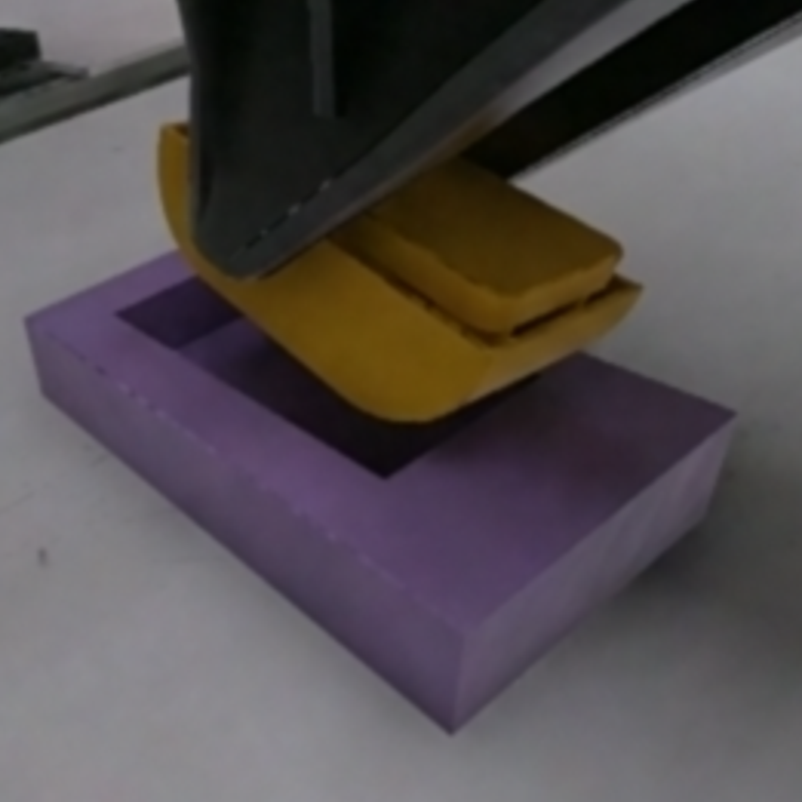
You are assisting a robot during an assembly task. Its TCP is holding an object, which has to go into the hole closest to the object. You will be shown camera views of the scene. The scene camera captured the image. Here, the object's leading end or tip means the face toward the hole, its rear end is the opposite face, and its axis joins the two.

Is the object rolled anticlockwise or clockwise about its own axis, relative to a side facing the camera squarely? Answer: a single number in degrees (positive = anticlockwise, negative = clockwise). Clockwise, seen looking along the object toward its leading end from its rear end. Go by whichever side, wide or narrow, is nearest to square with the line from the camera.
-34.8
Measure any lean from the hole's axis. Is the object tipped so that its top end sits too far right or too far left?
right
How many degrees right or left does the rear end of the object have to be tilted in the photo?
15.4° left.
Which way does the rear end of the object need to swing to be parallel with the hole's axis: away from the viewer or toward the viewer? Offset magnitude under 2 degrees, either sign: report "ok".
away
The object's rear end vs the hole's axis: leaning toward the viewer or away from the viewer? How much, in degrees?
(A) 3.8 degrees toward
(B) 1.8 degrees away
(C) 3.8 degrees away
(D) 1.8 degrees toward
A
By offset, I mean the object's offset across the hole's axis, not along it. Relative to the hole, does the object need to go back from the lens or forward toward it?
Back from the lens, 2.4 mm.
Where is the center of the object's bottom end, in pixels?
(342, 307)
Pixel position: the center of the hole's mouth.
(300, 340)
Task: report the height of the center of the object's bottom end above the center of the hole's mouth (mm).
7.5
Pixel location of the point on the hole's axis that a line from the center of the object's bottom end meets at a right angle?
(299, 301)
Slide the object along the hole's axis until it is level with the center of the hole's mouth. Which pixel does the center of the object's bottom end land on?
(342, 347)
